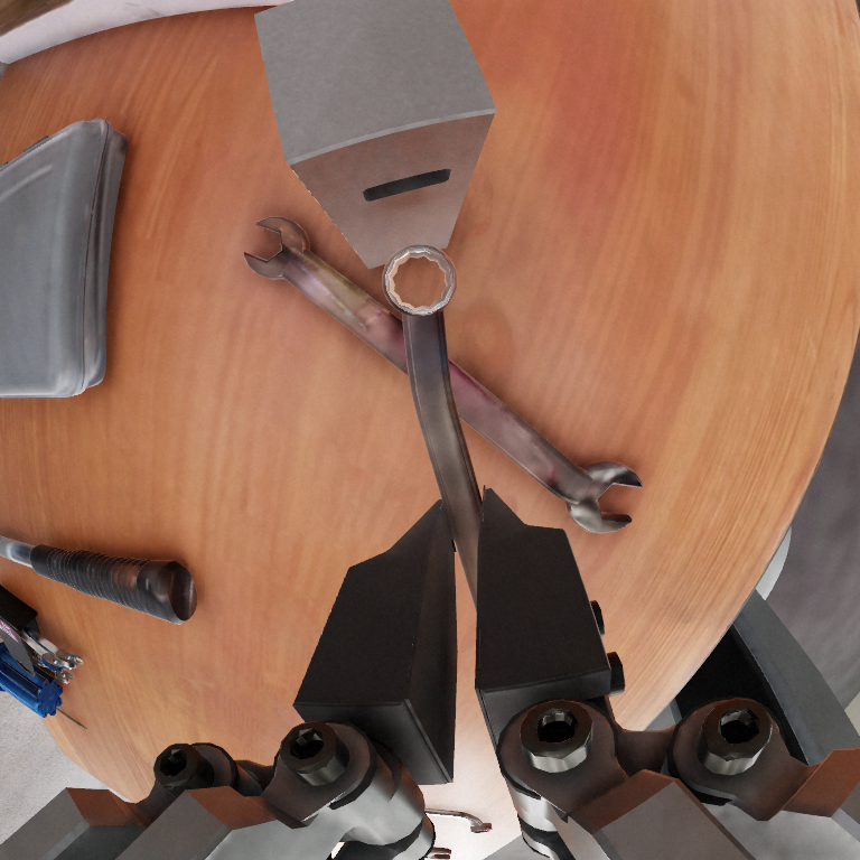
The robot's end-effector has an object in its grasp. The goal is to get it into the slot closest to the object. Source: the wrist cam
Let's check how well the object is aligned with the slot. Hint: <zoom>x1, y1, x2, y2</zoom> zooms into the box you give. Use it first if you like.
<zoom>240, 140, 670, 570</zoom>
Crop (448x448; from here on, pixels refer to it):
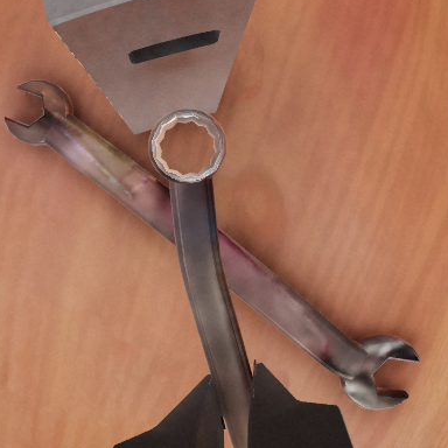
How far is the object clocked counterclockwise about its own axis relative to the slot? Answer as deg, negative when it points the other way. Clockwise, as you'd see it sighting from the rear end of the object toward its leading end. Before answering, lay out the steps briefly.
Across its leading end, its midline runs from (154,117) to (200,104)
Matched to the slot, that would run from (154,117) to (200,104)
So it's rolled about 0°
=> 0
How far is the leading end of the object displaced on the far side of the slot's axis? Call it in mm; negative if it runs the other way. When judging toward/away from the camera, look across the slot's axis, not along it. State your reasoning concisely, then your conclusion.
Leading end at (177,110), slot at (174,46)
Gap along the axis ≈ 10.9 mm
Pushed straight in, it lands at (161,58)
Its miss has a component of 7.9 px to the far side
Scale that way ≈ 1.77 px/mm
Offset = 7.9 / 1.77 = 4.5 mm
=> 4.5
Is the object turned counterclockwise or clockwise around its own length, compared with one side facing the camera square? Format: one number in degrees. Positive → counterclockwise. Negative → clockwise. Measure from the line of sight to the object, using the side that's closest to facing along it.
-2
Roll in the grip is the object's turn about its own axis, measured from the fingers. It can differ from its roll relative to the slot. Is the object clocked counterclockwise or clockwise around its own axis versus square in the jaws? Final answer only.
Clockwise
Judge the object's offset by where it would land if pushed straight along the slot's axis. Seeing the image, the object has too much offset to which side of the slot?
The left
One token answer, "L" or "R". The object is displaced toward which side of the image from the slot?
L
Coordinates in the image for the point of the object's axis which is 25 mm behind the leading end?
(213,240)
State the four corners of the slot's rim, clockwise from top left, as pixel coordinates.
(126,52), (220,28), (217,43), (132,65)
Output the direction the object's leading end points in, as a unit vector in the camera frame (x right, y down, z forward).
[-0.27, -0.94, -0.23]
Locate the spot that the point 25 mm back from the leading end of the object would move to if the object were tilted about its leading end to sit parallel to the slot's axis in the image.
(213,240)
